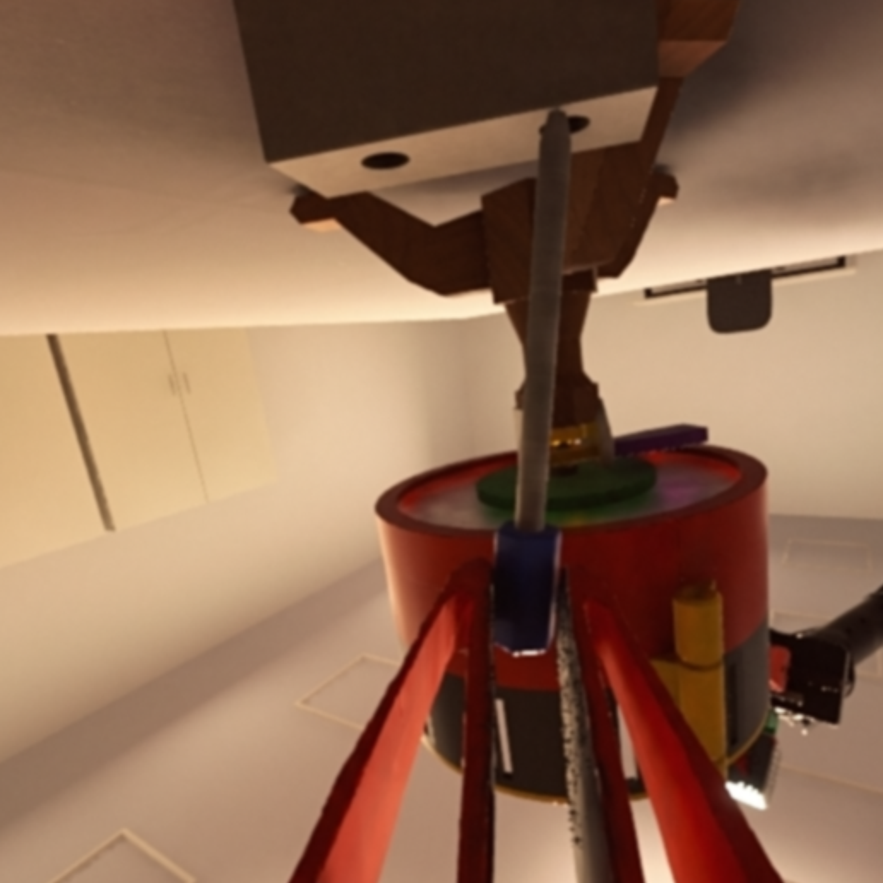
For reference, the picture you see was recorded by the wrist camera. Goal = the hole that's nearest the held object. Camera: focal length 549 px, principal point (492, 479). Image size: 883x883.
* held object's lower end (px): (557, 114)
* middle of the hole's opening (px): (564, 126)
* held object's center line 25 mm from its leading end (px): (545, 286)
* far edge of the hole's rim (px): (564, 135)
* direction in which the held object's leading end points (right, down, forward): [0.05, -0.98, -0.21]
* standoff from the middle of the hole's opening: 1.2 mm
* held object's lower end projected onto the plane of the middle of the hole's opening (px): (556, 105)
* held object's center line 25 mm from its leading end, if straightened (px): (572, 285)

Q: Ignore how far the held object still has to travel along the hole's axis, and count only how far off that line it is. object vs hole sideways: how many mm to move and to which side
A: 0.9 mm, right

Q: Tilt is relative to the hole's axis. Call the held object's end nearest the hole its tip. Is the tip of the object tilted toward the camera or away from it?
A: away

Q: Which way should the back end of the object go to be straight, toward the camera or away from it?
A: Away from the camera, by 3°.

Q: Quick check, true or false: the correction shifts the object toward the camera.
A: False
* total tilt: 10°
